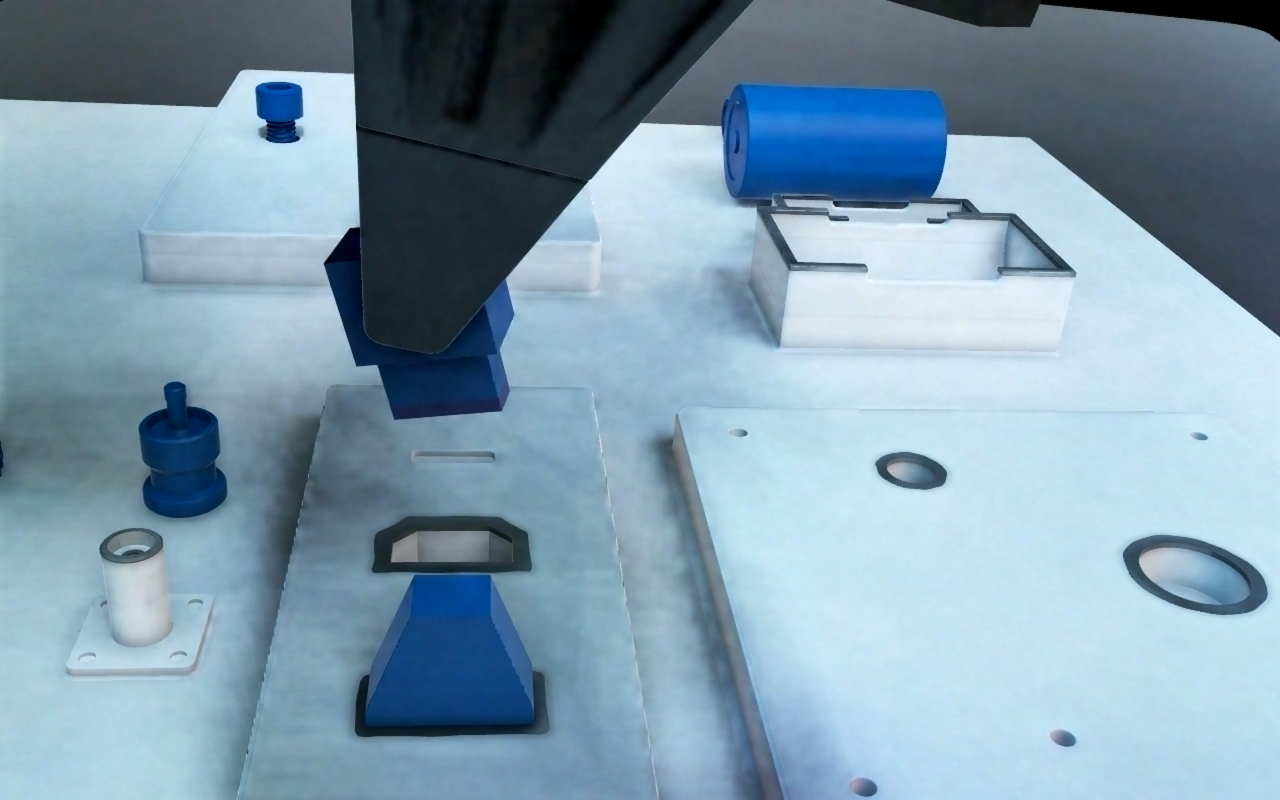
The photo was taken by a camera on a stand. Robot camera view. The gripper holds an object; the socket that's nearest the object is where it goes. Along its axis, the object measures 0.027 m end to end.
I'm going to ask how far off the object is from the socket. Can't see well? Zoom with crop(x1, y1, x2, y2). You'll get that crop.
crop(250, 350, 570, 670)
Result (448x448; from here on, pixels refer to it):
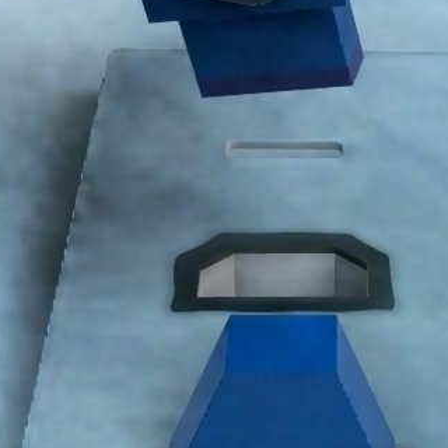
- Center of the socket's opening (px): x=284, y=271
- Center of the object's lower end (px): x=285, y=72
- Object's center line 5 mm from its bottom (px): x=274, y=31
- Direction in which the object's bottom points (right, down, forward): [0.17, 0.85, 0.50]
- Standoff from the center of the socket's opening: 0.0238 m
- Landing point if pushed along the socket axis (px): x=284, y=260
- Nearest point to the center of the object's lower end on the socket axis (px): x=285, y=81
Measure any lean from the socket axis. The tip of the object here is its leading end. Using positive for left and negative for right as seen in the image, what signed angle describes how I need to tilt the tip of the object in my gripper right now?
14°
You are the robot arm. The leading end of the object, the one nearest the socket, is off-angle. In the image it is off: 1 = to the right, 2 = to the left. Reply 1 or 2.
1
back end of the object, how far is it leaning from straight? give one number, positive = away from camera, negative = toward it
-2°
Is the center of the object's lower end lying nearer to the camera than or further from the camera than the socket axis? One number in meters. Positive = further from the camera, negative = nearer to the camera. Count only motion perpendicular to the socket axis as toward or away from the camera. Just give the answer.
0.0021
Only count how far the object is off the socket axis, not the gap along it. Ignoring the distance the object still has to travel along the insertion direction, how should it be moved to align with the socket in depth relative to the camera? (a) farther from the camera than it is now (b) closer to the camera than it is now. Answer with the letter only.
b
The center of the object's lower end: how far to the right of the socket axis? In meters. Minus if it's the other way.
0.0000
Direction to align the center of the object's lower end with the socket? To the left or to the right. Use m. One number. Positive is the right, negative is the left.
0.0000
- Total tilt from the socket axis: 14°
